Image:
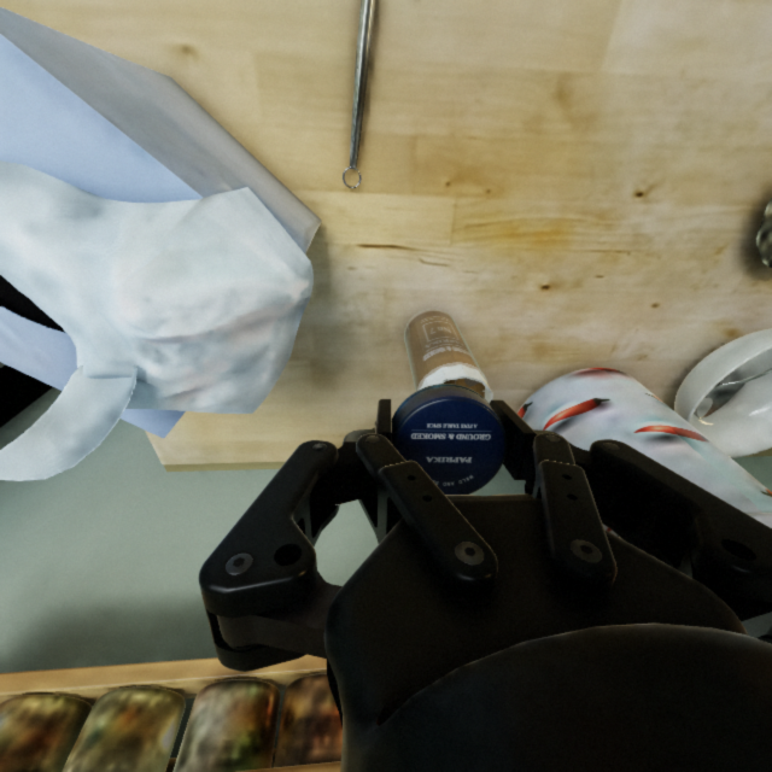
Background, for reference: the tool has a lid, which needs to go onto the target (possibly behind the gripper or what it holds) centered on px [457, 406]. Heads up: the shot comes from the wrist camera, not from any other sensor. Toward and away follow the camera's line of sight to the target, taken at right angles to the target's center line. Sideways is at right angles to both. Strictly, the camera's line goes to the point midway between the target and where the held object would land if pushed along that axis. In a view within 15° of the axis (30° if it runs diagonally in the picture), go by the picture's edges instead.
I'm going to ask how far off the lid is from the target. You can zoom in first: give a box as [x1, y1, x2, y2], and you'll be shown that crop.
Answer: [280, 320, 540, 580]
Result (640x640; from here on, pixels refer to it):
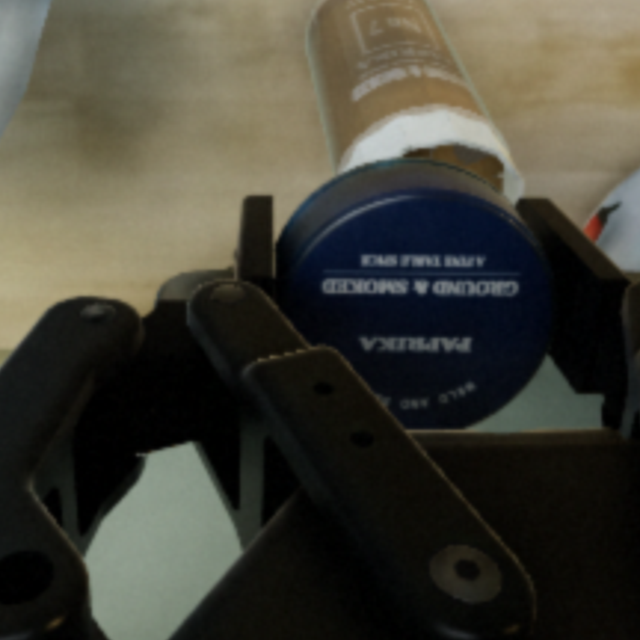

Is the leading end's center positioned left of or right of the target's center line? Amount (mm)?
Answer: Left, 12 mm
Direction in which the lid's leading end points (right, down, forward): [-0.02, -0.33, 0.95]
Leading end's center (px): (400, 281)

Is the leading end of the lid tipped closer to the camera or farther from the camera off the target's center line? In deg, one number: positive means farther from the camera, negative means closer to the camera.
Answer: 16

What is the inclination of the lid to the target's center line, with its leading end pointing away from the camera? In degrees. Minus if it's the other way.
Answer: 16
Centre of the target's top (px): (435, 213)

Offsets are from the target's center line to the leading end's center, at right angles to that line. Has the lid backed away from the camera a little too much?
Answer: No

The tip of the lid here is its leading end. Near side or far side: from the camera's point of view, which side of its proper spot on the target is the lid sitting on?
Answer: Near side
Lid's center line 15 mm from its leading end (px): (415, 320)
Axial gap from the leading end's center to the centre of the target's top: 44 mm
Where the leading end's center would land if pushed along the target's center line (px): (362, 155)
